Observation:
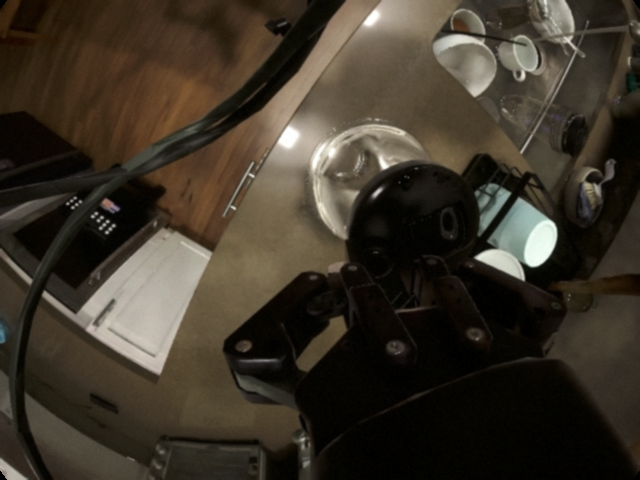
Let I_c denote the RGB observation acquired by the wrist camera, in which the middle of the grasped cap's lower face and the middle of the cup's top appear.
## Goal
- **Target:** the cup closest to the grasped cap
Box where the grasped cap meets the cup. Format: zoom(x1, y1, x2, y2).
zoom(260, 90, 560, 390)
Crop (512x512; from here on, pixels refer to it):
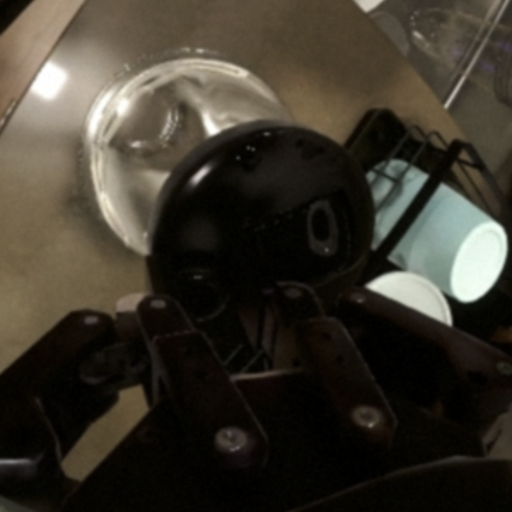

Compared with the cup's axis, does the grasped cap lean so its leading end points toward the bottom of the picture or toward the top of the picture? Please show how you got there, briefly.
Leading end at (262, 235)
20 mm back along its center line: (280, 258)
If it were straight, that would be at (281, 255)
The difference has a component of 3.5 px toward the bottom of the picture
At about 2.46 px/mm, that's 3.5 / 2.46 = 1.4 mm
Its back end leans asin(1.4 / 20) = 4° that way, so its leading end points toward the top of the picture
Answer: up

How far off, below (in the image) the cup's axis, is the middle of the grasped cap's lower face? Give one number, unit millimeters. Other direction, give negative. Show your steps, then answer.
Leading end at (262, 235), cup at (209, 176)
Gap along the axis ≈ 9.9 mm
Pushed straight on, it lands at (254, 226)
Its miss has a component of 49.9 px toward the bottom of the picture
Scale that way ≈ 2.29 px/mm
Offset = 49.9 / 2.29 = 21.8 mm
Answer: +21.8
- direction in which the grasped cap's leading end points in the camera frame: [-0.05, -0.48, 0.88]
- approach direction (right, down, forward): [-0.05, -0.41, 0.91]
